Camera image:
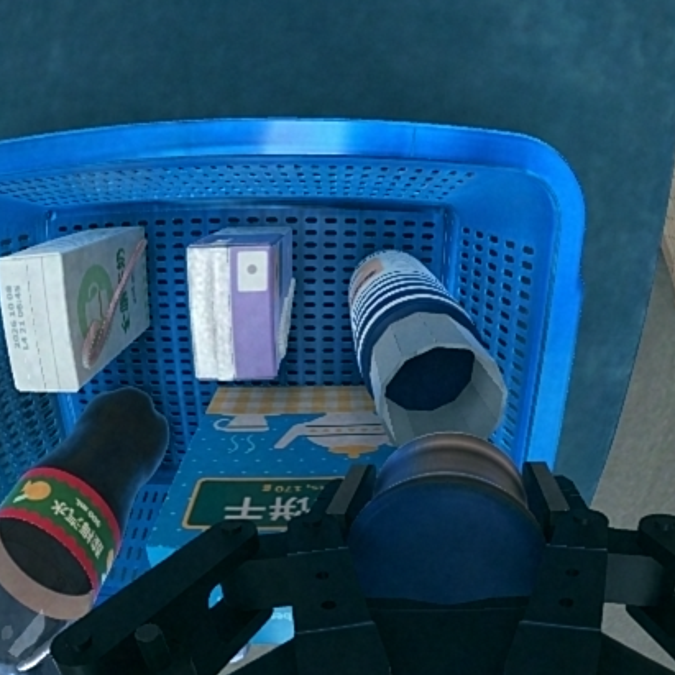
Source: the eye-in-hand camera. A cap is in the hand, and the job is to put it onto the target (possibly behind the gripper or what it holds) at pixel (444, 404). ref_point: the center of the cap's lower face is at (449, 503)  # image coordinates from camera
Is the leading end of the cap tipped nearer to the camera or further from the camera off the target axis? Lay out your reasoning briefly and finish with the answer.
Leading end at (449, 503)
30 mm back along its center line: (446, 557)
If it were straight, that would be at (474, 570)
The difference has a component of 19.1 px nearer to the camera
At about 2.73 px/mm, that's 19.1 / 2.73 = 7.0 mm
Its rear end leans asin(7.0 / 30) = 13° that way, so its leading end points further from the camera
Answer: further

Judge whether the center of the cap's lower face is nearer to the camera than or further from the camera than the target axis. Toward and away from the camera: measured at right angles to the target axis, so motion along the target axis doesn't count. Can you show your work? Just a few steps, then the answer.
Leading end at (449, 503), target at (444, 404)
Gap along the axis ≈ 14.5 mm
Pushed straight on, it lands at (440, 478)
Its miss has a component of 66.9 px further from the camera
Scale that way ≈ 2.69 px/mm
Offset = 66.9 / 2.69 = 24.9 mm
Answer: further

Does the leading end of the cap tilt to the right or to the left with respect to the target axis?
right

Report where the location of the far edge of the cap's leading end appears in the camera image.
(473, 564)

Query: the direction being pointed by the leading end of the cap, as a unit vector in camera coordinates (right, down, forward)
[0.02, -0.18, 0.98]

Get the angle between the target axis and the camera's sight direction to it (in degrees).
28

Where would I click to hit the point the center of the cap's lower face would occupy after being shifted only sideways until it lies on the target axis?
(454, 426)
